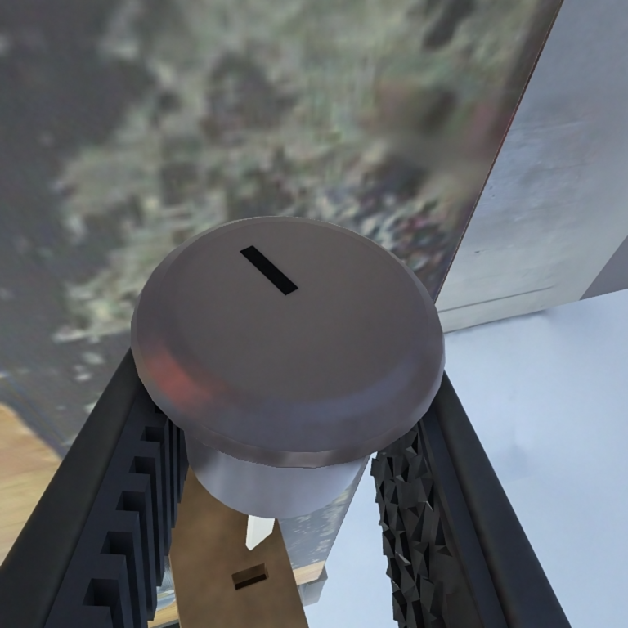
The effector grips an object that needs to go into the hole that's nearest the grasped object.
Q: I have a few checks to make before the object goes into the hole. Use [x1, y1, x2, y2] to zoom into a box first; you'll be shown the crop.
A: [180, 470, 320, 610]
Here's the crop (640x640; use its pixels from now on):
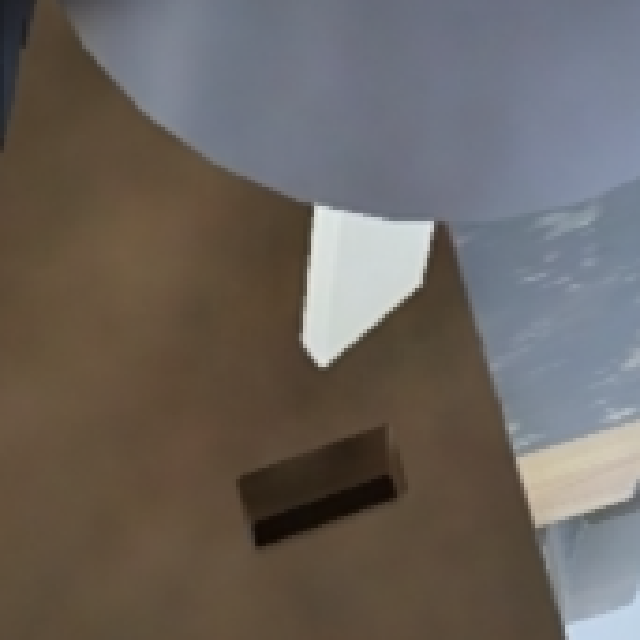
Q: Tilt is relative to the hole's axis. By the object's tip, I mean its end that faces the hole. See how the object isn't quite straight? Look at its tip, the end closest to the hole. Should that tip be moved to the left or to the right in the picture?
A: Right
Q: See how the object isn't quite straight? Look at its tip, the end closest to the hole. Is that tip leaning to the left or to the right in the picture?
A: Left
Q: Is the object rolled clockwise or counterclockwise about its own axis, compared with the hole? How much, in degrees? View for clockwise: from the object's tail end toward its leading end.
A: Counterclockwise, 22°
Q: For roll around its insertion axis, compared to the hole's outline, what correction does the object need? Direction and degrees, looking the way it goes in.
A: Clockwise 22°
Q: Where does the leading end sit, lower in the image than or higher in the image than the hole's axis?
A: Higher
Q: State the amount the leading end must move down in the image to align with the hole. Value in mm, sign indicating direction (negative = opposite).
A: +8.2
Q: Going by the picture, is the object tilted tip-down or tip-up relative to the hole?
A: tip-down
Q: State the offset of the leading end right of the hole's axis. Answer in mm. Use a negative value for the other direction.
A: +1.7
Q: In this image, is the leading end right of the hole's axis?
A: Yes
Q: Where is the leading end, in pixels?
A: [362, 312]
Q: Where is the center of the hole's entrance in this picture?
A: [322, 485]
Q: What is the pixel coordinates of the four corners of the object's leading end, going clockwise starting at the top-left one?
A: [299, 341], [401, 256], [423, 284], [321, 370]
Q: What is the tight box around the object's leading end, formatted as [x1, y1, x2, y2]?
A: [299, 256, 423, 370]
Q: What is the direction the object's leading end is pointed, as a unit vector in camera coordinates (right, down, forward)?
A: [-0.13, 0.65, 0.75]
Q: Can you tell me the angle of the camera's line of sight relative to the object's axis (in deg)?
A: 16°
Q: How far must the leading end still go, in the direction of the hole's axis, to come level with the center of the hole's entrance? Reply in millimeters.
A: Hard to tell from nearly end-on: probably 2 to 17 mm. A side view would settle it.
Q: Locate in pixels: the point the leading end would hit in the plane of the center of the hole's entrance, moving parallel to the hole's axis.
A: [362, 326]
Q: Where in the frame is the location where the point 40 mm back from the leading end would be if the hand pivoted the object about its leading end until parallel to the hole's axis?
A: [353, 95]
